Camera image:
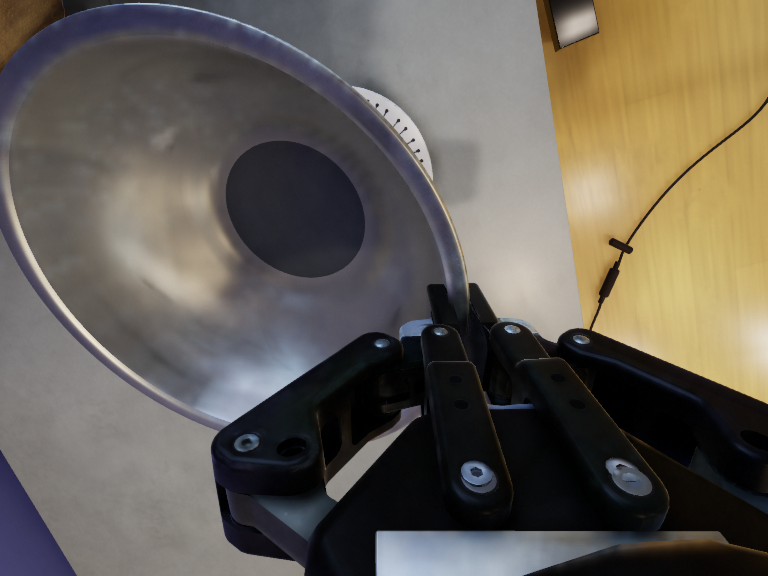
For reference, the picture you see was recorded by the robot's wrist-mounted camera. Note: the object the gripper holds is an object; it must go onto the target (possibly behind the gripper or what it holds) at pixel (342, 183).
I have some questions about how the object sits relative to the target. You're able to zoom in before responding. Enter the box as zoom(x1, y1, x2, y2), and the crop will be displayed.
zoom(120, 0, 500, 380)
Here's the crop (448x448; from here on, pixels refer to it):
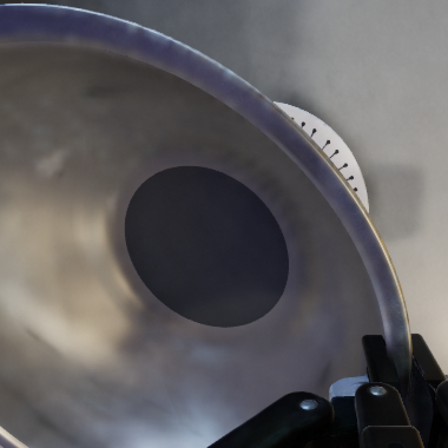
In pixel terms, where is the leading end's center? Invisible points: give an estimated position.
[206, 253]
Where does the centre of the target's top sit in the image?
[262, 216]
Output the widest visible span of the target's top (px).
220 px
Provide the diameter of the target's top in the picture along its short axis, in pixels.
207 px
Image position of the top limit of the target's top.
[259, 99]
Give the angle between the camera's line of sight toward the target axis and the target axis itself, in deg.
9.6°
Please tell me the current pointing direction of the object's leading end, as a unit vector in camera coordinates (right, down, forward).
[0.22, -0.57, 0.79]
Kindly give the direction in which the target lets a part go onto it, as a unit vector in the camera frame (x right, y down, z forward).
[0.06, -0.29, 0.95]
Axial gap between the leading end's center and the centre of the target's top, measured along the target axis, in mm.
Unclear when looking along the axis: roughly 11 to 37 mm. A side view would settle it.
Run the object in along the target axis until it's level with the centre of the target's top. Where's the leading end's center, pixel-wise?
[217, 248]
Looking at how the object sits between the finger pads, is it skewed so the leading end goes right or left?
right
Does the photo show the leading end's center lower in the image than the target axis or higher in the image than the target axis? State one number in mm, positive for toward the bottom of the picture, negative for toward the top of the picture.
15.7
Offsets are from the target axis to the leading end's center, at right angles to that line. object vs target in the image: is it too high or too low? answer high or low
low
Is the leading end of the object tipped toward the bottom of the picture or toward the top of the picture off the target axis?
up
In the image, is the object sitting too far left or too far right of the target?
Left
